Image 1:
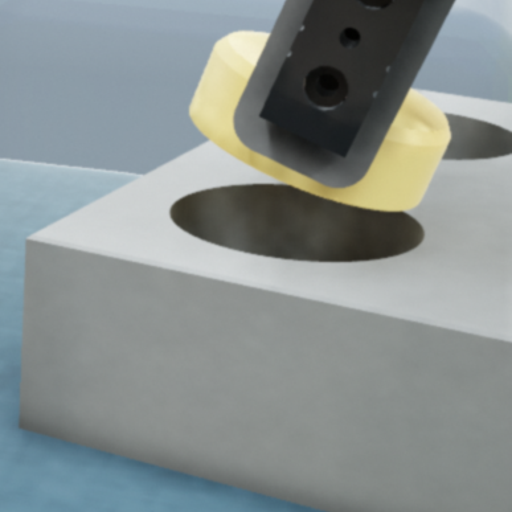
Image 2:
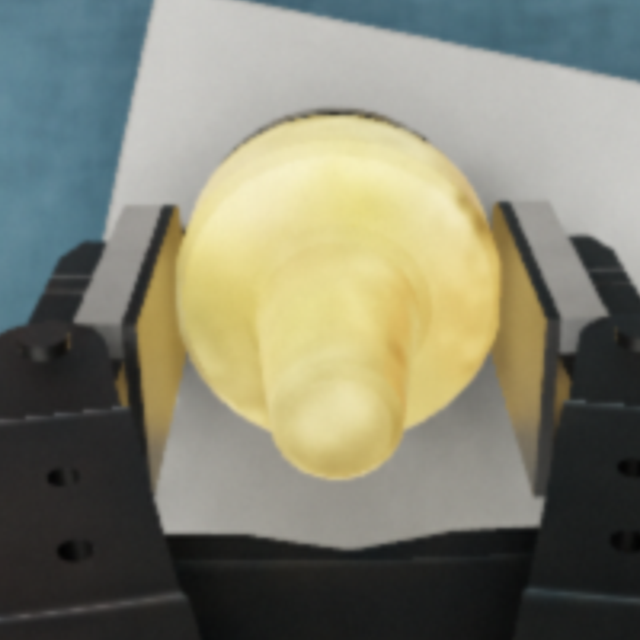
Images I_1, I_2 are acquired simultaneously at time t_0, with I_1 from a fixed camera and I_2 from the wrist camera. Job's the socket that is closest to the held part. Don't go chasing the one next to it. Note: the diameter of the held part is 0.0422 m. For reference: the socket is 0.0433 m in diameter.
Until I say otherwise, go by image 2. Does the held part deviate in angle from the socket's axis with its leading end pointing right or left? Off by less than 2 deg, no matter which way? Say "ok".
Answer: ok
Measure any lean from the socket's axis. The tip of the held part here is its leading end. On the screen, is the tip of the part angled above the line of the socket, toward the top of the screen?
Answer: Yes
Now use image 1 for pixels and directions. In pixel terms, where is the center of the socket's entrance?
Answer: (296, 220)
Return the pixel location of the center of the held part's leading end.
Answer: (304, 155)
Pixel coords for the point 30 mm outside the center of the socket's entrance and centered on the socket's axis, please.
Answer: (313, 46)
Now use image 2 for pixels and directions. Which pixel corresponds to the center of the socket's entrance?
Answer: (335, 256)
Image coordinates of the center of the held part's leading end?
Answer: (337, 263)
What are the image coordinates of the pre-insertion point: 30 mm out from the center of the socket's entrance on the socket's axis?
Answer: (332, 274)
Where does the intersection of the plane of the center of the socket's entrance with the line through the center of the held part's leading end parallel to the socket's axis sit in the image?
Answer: (338, 257)
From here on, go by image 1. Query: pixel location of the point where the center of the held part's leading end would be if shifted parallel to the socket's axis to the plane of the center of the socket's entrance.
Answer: (297, 219)
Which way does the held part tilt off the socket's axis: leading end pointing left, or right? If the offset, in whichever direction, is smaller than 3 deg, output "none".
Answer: left
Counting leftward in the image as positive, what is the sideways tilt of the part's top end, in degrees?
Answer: -15°
